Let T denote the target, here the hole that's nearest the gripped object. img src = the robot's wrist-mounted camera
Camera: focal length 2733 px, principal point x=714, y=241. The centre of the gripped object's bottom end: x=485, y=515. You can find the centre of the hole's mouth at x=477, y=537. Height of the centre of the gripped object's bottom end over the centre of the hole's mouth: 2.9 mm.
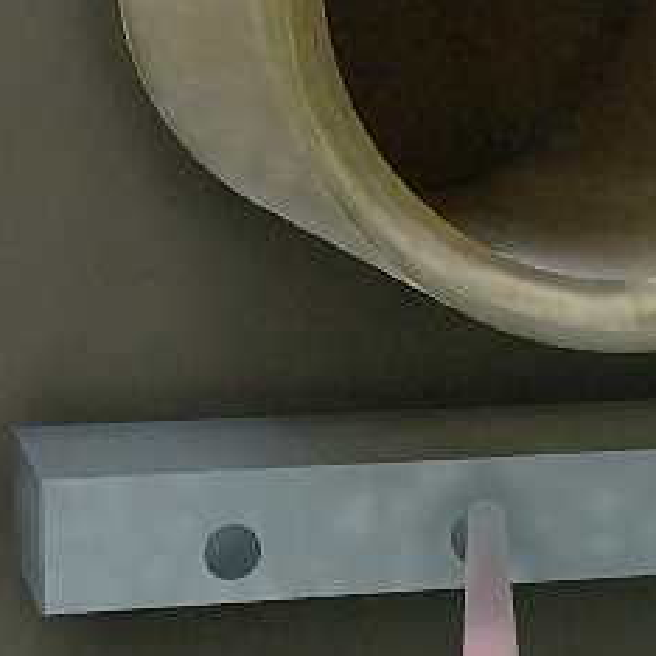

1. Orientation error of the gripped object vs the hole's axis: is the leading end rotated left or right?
Right
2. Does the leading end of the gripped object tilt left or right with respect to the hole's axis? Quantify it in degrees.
Right, 14 degrees
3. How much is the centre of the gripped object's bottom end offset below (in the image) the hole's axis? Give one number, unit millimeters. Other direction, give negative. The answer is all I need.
-3.6
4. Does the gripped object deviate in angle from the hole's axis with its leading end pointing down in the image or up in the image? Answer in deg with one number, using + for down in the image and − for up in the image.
1
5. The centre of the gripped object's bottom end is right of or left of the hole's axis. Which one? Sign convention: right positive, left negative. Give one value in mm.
0.4
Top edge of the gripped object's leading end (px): x=485, y=498
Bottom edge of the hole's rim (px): x=477, y=564
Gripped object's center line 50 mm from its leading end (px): x=488, y=592
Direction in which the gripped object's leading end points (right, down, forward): [-0.09, -0.08, 0.99]
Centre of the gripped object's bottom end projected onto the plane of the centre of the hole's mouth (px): x=480, y=511
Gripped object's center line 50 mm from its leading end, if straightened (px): x=591, y=596
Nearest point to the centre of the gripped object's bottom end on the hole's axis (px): x=482, y=541
